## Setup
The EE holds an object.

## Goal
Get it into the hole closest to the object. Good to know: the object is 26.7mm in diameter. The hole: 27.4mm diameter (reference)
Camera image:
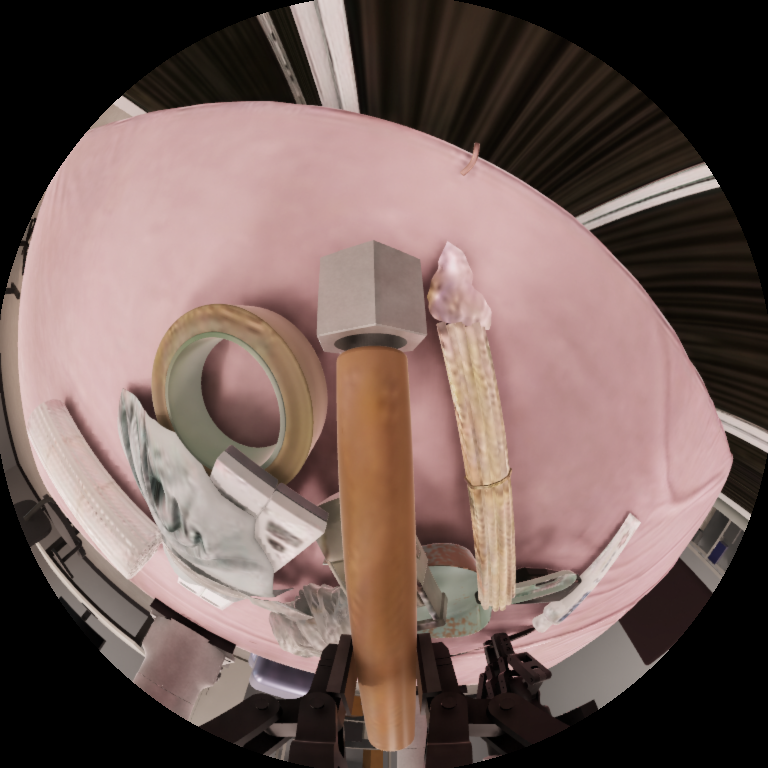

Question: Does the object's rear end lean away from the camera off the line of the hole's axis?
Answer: no
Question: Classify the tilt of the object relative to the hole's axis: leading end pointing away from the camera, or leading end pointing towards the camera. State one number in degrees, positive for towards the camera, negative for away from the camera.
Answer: -6.0
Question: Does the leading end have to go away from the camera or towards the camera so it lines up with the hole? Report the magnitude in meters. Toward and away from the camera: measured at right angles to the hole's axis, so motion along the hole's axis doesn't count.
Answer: towards, 0.0020 m
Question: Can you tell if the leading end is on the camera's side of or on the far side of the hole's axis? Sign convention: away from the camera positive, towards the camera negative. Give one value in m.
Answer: 0.0020
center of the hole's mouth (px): (370, 344)
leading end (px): (371, 356)
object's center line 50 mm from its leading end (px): (376, 491)
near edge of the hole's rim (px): (370, 333)
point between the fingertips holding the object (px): (385, 655)
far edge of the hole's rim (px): (370, 352)
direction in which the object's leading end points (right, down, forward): [-0.04, -0.97, 0.22]
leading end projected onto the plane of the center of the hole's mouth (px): (371, 345)
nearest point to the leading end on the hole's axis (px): (371, 355)
